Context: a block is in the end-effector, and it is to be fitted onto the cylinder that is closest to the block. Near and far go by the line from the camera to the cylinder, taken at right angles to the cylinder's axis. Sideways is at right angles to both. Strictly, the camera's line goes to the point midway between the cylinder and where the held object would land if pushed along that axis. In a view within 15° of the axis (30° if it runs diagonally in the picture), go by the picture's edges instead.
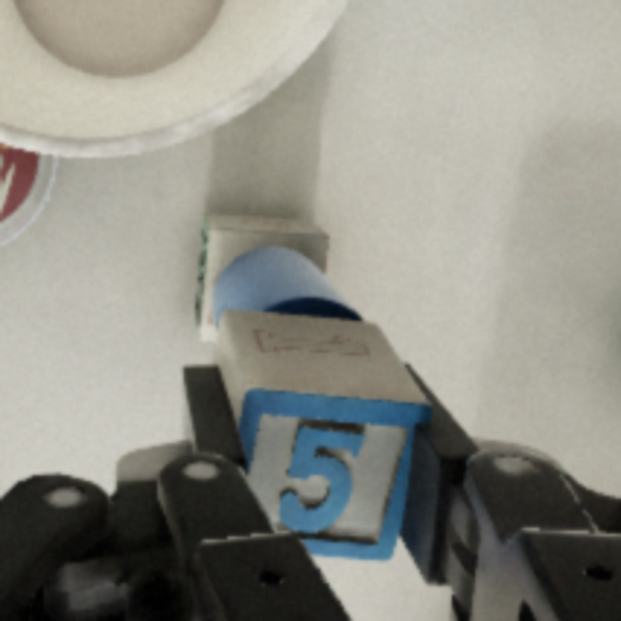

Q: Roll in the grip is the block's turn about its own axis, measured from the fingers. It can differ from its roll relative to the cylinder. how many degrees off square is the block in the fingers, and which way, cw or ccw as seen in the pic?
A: 7° cw
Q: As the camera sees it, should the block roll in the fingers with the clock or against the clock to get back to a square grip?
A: against the clock
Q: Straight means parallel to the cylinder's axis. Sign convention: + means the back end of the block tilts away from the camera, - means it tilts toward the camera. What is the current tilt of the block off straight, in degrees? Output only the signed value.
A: +11
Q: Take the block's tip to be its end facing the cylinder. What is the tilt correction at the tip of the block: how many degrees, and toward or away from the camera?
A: 11° away from the camera
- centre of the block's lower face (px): (286, 387)
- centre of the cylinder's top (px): (306, 371)
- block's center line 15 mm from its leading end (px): (303, 429)
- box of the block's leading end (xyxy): [198, 307, 381, 462]
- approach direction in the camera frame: [0.08, -0.21, 0.97]
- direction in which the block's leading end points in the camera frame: [0.02, -0.38, 0.92]
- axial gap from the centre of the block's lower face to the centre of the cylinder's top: 0.52 cm
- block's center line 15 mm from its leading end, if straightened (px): (298, 414)
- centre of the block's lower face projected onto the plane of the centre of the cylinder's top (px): (283, 379)
